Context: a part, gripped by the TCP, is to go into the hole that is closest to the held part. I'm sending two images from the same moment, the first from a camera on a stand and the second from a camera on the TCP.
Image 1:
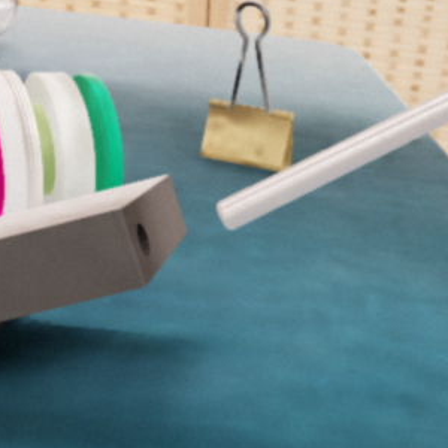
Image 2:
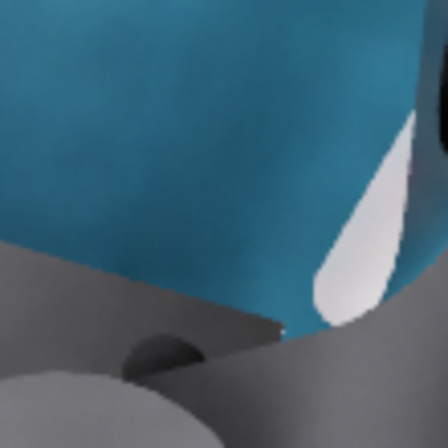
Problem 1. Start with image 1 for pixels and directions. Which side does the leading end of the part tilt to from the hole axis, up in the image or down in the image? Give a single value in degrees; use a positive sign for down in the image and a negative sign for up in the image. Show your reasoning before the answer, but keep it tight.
Leading end at [221, 217]
20 mm back along its center line: [348, 155]
If it were straight, that would be at [358, 184]
The difference has a component of 30.5 px up in the image
At about 7.27 px/mm, that's 30.5 / 7.27 = 4.2 mm
Its back end leans asin(4.2 / 20) = 12° that way, so its leading end points down in the image
Answer: 12

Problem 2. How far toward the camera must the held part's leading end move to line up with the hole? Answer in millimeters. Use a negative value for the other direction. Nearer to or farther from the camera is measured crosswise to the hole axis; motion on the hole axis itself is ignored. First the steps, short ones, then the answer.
Image 1: leading end at [221, 217], hole at [143, 240]
Image 2: leading end at [348, 297], hole at [167, 374]
Let g be the gap along the axis, d the offset away from image 1's camera, and s the offset downward in image 1
s ≈ -0.4 mm
In image 1 it looks 11.4 mm out along the axis: 0.96 g + 0.27 d = 11.4
In image 2 it looks 7.0 mm across the axis (right is positive): -1.0 d - 0.05 s = 7.0
Solving: g = 13.8 mm, d = -7.0 mm
Answer: -7.0
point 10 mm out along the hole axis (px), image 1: [205, 224]
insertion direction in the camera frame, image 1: [-0.97, 0.23, 0.08]
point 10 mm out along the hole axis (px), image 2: [218, 278]
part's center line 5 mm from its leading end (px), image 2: [369, 262]
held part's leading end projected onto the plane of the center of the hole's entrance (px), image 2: [274, 427]
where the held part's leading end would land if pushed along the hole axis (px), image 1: [130, 240]

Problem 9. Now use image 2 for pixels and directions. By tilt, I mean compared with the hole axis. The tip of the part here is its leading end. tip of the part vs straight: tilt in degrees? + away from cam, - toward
+12°

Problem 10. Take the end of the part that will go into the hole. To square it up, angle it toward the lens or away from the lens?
Toward the lens
